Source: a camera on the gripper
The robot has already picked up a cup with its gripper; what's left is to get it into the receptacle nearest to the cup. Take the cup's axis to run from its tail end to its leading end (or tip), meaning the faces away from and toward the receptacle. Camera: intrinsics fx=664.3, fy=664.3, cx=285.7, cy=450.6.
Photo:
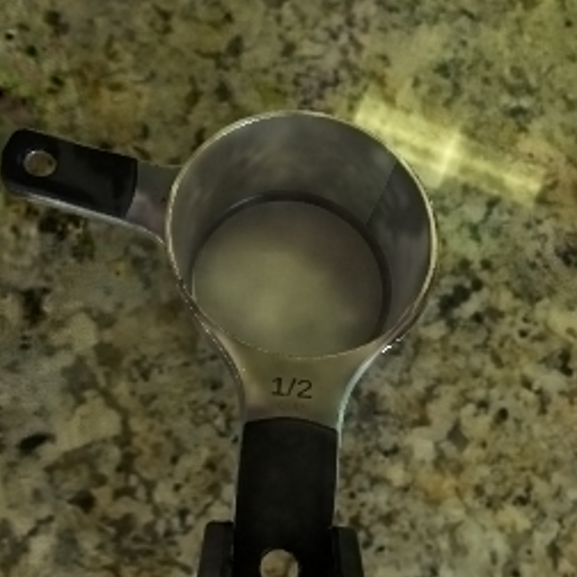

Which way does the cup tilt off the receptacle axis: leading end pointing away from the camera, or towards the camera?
Towards
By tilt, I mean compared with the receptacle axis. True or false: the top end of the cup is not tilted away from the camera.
False
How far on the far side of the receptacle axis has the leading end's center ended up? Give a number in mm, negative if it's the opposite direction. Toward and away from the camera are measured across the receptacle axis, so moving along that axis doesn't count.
-22.8
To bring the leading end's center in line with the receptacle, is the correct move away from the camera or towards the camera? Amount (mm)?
Away, 22.8 mm
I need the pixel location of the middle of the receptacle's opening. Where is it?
(315, 241)
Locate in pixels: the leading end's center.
(289, 287)
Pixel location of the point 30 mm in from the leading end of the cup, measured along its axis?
(301, 239)
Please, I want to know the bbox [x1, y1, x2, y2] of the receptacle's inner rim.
[190, 122, 437, 362]
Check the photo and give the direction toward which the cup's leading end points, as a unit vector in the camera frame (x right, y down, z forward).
[-0.10, 0.19, 0.98]
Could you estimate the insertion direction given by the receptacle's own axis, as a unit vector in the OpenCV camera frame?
[-0.09, 0.08, 0.99]
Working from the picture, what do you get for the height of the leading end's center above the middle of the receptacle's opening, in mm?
13.6 mm
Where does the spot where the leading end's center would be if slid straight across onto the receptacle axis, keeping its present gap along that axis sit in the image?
(321, 224)
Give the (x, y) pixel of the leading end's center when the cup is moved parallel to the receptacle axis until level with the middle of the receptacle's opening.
(285, 301)
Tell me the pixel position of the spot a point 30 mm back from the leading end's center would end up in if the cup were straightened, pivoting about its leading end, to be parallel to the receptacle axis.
(300, 251)
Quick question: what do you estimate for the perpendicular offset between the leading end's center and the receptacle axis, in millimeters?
23.0 mm
